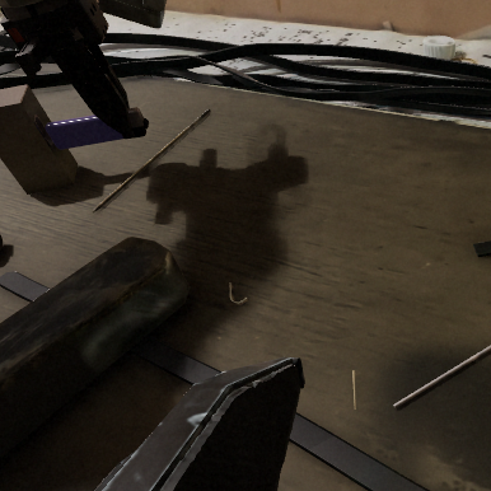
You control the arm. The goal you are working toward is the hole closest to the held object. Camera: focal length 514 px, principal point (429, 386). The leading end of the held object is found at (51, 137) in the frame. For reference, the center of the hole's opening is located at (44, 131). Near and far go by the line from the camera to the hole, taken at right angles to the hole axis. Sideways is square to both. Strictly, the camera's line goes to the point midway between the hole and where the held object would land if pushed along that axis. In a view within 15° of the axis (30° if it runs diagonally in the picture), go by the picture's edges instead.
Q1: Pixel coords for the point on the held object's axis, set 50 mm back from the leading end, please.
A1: (109, 127)
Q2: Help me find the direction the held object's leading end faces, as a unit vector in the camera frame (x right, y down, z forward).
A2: [-0.97, 0.23, -0.10]
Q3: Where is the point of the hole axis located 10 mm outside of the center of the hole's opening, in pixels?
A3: (56, 128)
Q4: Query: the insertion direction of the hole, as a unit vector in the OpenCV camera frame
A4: [-0.95, 0.28, -0.14]
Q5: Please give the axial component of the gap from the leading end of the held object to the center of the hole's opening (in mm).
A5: 1.6 mm
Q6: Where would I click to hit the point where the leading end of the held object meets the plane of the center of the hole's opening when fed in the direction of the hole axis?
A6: (49, 137)
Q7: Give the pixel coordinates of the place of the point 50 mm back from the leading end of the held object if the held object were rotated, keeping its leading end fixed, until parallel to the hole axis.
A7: (109, 125)
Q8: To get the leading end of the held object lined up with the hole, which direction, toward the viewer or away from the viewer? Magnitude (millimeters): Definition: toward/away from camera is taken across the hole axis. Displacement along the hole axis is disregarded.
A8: Hard to tell from this view: somewhere between 8.0 mm toward and 5.0 mm away. I'd look again from closer, or from another side.
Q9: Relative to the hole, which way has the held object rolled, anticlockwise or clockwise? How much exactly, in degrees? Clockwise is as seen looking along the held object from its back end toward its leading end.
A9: clockwise, 3 deg
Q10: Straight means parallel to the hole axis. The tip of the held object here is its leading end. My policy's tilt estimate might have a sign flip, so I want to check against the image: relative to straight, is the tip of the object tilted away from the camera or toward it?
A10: The tip is tilted away from the camera.
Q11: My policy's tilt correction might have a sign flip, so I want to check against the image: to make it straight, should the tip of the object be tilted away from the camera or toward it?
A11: The tip should be tilted toward the camera.
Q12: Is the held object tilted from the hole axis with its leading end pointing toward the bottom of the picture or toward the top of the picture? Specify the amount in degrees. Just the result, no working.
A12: up, 1 deg
